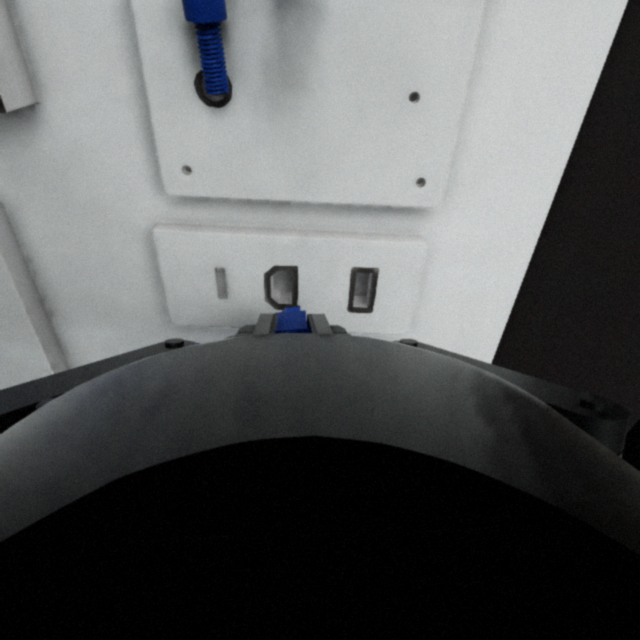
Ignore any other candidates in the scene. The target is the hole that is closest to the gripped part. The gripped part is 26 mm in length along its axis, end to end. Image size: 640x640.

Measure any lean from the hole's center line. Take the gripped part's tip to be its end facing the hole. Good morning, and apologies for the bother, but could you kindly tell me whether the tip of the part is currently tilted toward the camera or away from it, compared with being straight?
Away
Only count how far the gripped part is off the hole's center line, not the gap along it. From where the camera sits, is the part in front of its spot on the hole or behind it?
behind
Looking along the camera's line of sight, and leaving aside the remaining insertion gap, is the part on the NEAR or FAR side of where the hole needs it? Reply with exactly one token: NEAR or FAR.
FAR
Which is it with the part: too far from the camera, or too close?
Too far from the camera, 3.6 mm.
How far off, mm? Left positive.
-6.9 mm
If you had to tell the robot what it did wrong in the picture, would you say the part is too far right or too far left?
I'd say it's too far right.
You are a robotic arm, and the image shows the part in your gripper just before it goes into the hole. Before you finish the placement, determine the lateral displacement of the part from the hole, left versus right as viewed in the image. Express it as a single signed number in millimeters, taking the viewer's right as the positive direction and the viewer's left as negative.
+6.9 mm
